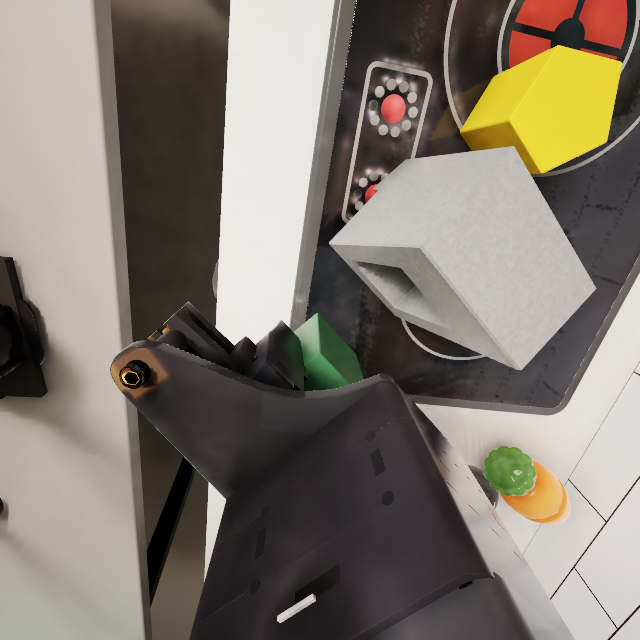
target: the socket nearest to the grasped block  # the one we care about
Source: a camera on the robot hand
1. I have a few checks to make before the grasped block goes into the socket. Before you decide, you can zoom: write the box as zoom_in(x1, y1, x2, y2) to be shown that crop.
zoom_in(250, 190, 520, 460)
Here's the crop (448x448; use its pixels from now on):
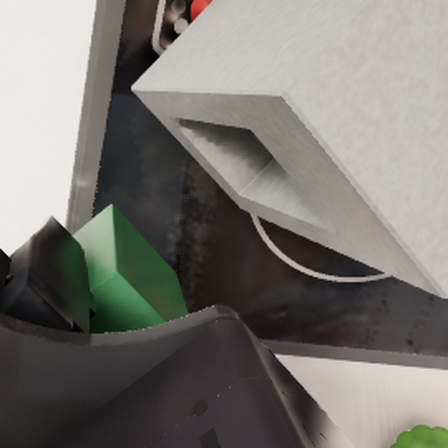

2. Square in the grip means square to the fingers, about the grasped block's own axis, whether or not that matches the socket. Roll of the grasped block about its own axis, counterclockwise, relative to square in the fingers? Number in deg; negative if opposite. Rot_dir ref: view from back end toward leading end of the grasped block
0

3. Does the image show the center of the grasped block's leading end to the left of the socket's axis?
no

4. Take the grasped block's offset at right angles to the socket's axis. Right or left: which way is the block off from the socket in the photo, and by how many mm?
Right, 1 mm

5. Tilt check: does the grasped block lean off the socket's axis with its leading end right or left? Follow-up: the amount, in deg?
9 deg right

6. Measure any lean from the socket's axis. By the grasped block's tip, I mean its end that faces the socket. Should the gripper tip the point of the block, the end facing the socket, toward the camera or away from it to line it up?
Away from it

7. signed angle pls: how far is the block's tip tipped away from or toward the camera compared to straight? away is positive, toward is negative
-12°

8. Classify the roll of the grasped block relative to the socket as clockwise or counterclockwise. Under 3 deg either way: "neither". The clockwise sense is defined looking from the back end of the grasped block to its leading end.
counterclockwise

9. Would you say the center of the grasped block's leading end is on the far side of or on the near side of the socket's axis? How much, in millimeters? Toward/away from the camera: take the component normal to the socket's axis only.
3 mm to the near side

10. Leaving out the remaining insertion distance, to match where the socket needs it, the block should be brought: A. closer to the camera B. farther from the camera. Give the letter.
B

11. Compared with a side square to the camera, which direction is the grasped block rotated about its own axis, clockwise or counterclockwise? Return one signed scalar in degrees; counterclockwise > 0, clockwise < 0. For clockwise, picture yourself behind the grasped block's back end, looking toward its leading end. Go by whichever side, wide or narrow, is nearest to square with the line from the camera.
-24
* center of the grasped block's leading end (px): (152, 272)
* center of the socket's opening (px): (243, 168)
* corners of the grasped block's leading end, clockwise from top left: (111, 202), (176, 273), (203, 360), (116, 270)
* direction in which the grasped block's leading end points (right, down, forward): [0.76, -0.62, -0.20]
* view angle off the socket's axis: 77 deg
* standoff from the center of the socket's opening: 32 mm
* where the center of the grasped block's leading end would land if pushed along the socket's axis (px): (248, 168)
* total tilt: 15 deg
